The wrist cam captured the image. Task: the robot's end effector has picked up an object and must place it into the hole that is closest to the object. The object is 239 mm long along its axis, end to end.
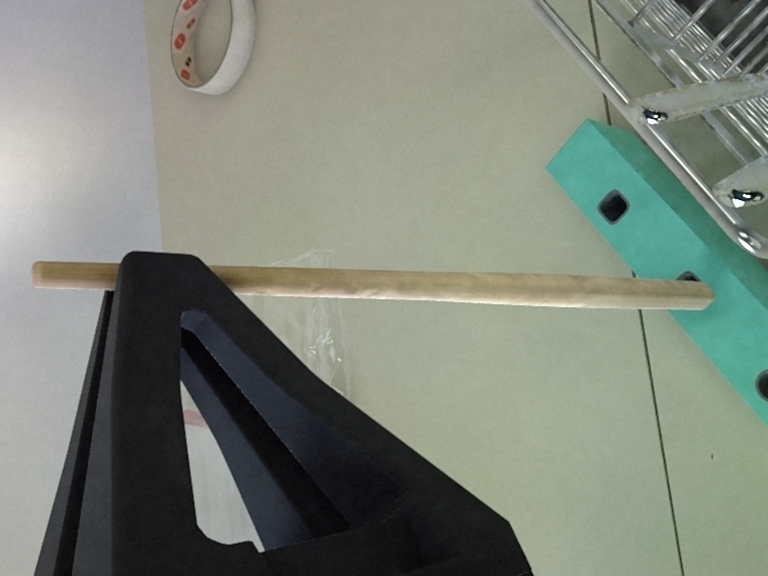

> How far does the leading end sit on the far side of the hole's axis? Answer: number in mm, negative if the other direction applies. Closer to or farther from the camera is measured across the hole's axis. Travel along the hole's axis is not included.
-8.5
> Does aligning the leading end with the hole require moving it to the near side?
no
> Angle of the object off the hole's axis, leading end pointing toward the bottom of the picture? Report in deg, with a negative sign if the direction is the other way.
0
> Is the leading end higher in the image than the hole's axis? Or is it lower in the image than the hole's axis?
lower
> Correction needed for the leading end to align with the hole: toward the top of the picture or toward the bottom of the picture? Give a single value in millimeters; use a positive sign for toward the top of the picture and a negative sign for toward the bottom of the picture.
1.9
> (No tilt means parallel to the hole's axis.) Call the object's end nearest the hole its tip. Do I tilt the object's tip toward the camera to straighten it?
No.
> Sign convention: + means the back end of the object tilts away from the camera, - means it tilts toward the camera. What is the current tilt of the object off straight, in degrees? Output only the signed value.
+2
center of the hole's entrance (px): (687, 289)
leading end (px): (702, 295)
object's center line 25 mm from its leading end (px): (669, 294)
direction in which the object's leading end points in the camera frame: [0.73, 0.02, 0.68]
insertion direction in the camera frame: [0.70, 0.02, 0.71]
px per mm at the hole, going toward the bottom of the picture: 2.6
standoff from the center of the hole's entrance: 5.8 mm
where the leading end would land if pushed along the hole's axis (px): (709, 296)
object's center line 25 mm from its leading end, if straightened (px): (672, 294)
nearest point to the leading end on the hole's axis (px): (680, 289)
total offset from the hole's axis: 8.7 mm
